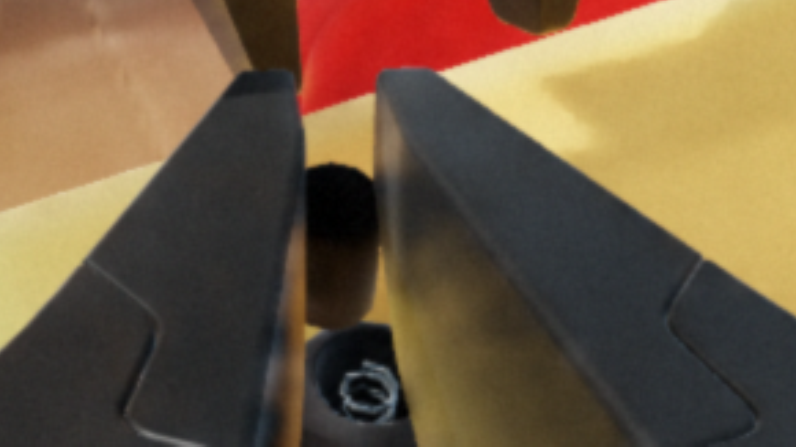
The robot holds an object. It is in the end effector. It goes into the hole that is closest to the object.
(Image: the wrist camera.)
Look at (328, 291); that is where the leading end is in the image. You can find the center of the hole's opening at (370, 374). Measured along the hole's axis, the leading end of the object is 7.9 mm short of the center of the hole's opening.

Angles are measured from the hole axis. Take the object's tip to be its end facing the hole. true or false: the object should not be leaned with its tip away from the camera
true

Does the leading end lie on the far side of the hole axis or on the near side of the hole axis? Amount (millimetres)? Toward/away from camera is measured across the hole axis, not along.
Far side, 1.6 mm

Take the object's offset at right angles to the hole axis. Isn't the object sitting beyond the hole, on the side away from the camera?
Yes

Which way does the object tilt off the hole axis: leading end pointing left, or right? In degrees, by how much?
Left, 1 degree
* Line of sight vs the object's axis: 32 degrees
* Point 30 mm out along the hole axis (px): (388, 105)
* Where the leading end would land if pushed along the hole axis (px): (326, 354)
